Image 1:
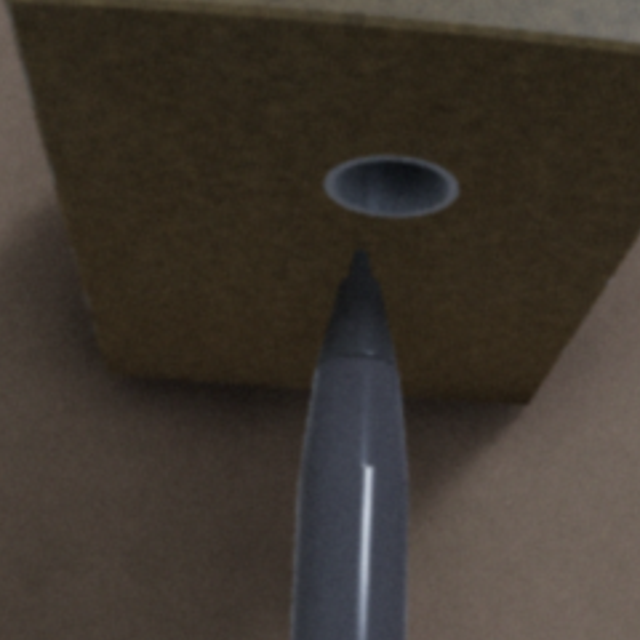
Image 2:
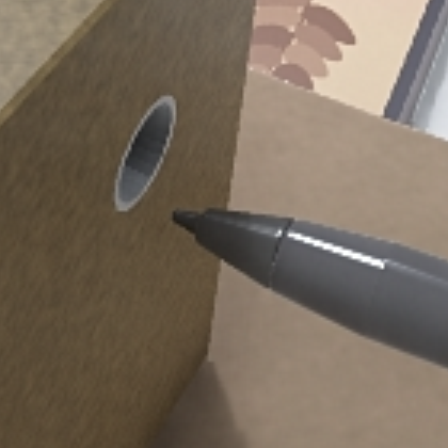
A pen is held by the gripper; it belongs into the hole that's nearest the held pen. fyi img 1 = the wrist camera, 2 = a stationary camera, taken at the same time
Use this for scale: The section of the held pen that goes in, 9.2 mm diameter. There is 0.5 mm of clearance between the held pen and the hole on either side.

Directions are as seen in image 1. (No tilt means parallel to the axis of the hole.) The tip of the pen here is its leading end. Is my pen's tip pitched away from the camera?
Yes.

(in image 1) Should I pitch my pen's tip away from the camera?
No.

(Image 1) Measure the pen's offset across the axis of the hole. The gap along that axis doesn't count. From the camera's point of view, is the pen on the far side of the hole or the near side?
The far side

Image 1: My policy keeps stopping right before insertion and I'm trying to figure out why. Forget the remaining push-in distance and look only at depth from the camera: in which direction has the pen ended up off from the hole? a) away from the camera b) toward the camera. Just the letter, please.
a

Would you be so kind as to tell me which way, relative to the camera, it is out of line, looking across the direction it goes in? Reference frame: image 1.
Away from the camera

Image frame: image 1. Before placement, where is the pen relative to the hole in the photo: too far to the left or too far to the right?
It's too far to the left.

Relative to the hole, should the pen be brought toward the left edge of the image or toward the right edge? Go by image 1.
It should be brought toward the right edge.
